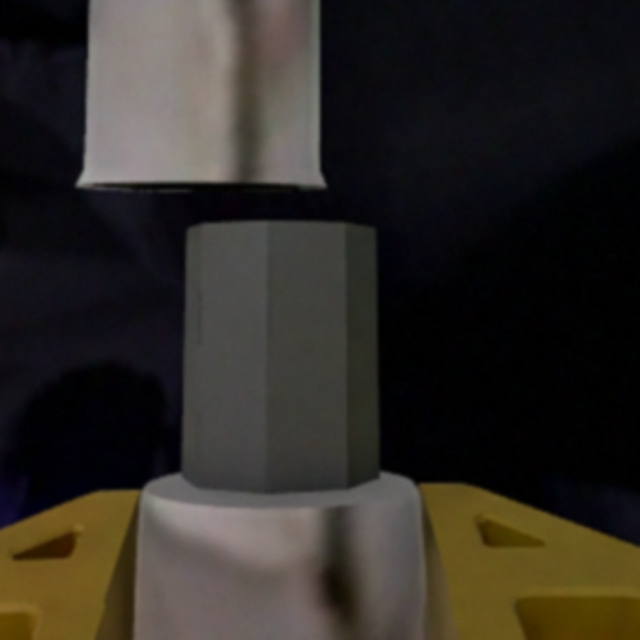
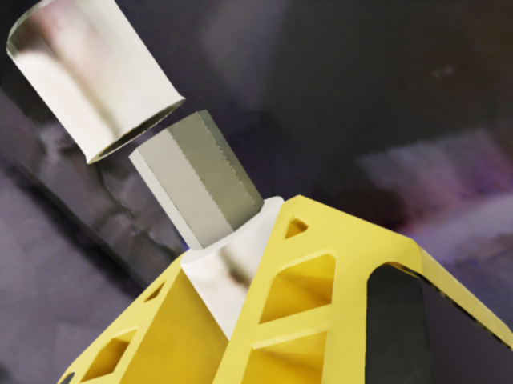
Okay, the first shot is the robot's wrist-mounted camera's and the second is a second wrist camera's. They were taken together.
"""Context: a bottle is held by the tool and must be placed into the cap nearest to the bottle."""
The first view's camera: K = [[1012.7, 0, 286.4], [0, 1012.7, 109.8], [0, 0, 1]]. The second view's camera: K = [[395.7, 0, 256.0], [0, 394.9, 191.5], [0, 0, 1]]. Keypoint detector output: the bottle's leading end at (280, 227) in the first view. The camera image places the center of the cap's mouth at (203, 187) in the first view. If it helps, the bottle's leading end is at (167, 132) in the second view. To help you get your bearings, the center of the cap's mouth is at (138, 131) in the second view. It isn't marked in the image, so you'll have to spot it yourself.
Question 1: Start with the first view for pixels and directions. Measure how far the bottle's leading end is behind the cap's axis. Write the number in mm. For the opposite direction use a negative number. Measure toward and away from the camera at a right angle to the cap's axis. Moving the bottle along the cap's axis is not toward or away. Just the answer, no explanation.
-2
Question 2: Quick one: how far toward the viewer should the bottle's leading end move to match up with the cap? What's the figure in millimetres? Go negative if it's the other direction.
-2
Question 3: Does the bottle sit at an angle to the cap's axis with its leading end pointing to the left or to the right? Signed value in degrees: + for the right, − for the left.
0
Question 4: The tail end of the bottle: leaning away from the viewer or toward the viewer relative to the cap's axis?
toward
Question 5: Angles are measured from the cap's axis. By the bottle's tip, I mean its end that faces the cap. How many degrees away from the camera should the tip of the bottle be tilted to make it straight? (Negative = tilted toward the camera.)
-5°
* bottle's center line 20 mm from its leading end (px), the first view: (281, 455)
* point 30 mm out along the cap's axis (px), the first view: (199, 519)
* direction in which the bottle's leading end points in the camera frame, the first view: [-0.01, -0.98, 0.20]
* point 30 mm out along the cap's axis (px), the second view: (222, 245)
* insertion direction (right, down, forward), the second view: [-0.55, -0.81, -0.21]
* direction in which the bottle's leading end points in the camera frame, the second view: [-0.53, -0.84, -0.13]
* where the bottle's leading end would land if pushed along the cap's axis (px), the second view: (156, 116)
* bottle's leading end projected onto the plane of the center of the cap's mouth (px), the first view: (280, 186)
